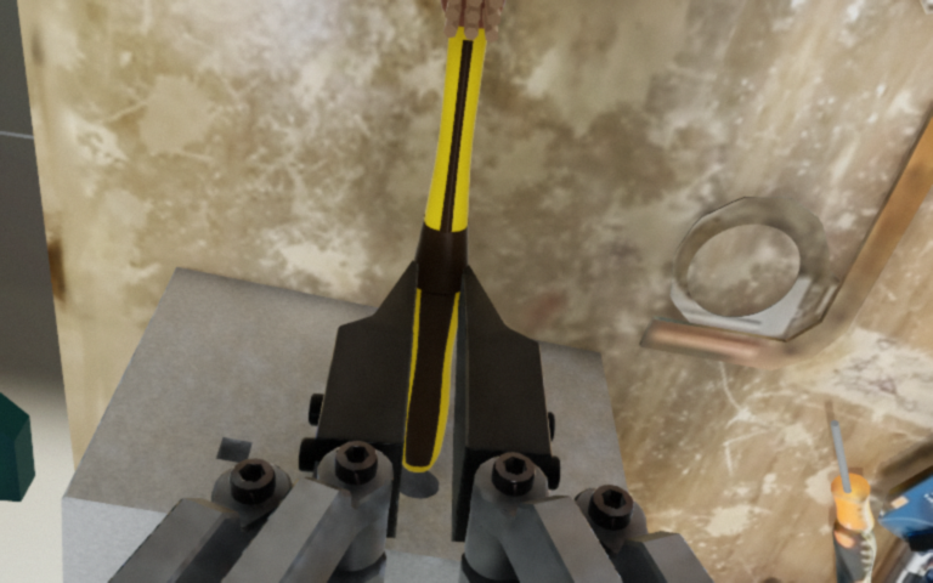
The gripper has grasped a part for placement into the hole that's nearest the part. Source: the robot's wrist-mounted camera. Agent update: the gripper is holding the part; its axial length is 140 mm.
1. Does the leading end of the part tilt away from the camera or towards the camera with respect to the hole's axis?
away
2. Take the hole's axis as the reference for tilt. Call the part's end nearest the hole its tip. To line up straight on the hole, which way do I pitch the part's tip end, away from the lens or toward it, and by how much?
Toward the lens, 9°
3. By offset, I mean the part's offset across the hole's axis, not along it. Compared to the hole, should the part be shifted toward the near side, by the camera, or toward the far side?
Toward the near side, 3.4 mm.
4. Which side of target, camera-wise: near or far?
Far.
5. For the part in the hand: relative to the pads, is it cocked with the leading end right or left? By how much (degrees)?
0 degrees
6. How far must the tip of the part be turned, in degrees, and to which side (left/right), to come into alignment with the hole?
6 degrees, left
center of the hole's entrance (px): (415, 482)
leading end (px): (416, 468)
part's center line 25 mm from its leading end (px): (424, 404)
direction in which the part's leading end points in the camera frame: [-0.11, 0.73, 0.68]
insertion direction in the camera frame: [-0.25, 0.79, 0.56]
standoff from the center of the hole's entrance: 1.3 mm
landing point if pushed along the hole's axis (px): (415, 471)
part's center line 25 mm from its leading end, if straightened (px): (439, 396)
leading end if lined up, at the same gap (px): (416, 478)
